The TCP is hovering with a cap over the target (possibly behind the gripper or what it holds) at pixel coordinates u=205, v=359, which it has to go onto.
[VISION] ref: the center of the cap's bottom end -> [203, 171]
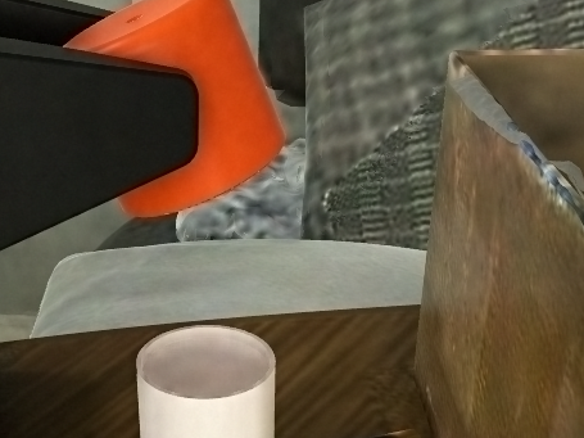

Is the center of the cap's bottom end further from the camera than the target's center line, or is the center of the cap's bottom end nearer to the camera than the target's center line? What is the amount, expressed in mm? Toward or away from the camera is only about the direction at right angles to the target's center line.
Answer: 1.9 mm nearer
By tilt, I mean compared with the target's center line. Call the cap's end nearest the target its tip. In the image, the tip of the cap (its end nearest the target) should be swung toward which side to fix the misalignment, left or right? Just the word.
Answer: left
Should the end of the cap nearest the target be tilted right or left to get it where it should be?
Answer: left
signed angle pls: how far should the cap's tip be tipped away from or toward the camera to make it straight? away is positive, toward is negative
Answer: +2°
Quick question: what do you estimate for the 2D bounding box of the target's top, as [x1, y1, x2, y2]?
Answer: [135, 324, 275, 399]
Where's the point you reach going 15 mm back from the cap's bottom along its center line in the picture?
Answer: [159, 75]
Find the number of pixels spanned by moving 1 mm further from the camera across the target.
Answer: 3.2
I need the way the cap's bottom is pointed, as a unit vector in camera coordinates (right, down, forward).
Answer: [0.39, 0.80, 0.46]
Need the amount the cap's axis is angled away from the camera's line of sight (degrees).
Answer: 72
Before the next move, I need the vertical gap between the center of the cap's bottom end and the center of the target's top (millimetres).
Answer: 33.4
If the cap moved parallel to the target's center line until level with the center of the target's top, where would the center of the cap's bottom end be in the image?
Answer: [207, 365]
